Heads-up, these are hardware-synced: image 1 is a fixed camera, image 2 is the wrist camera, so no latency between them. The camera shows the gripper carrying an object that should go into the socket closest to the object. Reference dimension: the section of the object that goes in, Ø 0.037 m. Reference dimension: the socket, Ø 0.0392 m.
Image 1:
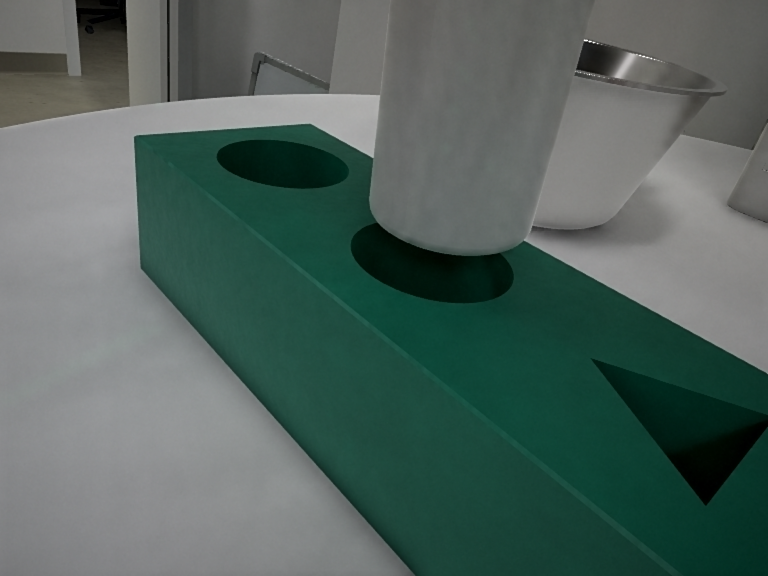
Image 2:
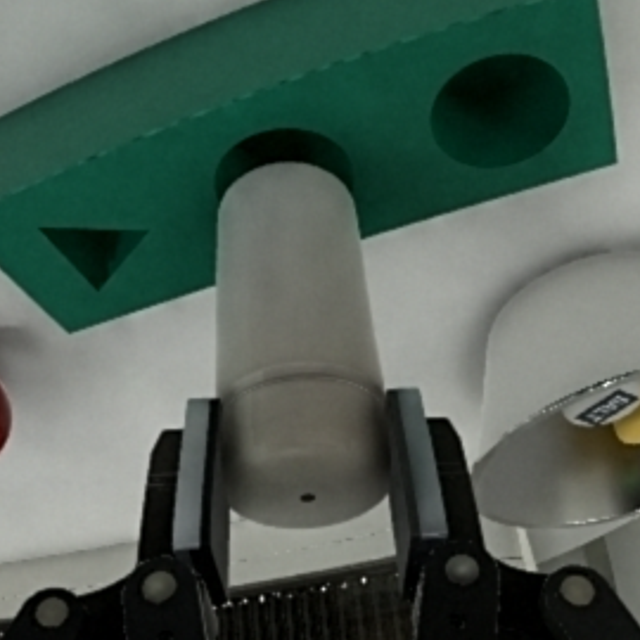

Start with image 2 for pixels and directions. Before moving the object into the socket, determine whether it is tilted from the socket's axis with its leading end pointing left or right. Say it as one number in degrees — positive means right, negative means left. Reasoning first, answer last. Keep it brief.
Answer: Leading end at (286, 211)
50 mm back along its center line: (296, 356)
If it were straight, that would be at (298, 364)
The difference has a component of 1.5 px left
At about 4.37 px/mm, that's 1.5 / 4.37 = 0.3 mm
Its back end leans asin(0.3 / 50) = 0° that way
Answer: 0
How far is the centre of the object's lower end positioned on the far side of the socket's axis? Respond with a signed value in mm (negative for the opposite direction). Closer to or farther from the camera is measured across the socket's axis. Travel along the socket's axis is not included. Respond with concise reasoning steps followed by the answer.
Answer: Image 2: leading end at (286, 211), socket at (284, 183)
Image 1: leading end at (448, 219), socket at (432, 256)
Let g be the gap along the axis, d the offset away from image 2's camera, and s the offset to the right in image 2
s ≈ -0.1 mm
In image 2 it looks 7.9 mm out along the axis: 0.68 g + 0.74 d = 7.9
In image 1 it looks 1.4 mm across the axis (right is positive): 0.83 d - 0.55 s = 1.4
Solving: g = 9.9 mm, d = 1.6 mm
Answer: 1.6
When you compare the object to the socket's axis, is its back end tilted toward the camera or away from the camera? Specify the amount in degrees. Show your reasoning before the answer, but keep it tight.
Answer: Leading end at (286, 211)
50 mm back along its center line: (296, 356)
If it were straight, that would be at (298, 364)
The difference has a component of 8.6 px toward the camera
At about 2.45 px/mm, that's 8.6 / 2.45 = 3.5 mm
Its back end leans asin(3.5 / 50) = 4° that way, so its leading end points away from the camera
Answer: Toward, 4°
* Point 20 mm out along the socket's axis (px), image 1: (452, 177)
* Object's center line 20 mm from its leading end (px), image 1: (464, 134)
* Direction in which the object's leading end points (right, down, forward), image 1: [-0.11, 0.83, 0.54]
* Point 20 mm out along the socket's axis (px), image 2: (288, 234)
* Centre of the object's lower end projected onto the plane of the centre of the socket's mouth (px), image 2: (284, 187)
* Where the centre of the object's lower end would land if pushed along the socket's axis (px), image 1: (438, 256)
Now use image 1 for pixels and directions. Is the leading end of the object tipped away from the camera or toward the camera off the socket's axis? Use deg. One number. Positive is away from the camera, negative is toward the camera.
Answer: 3
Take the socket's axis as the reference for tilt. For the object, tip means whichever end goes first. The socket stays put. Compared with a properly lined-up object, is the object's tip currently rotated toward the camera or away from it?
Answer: The tip is rotated 3° away from the camera.
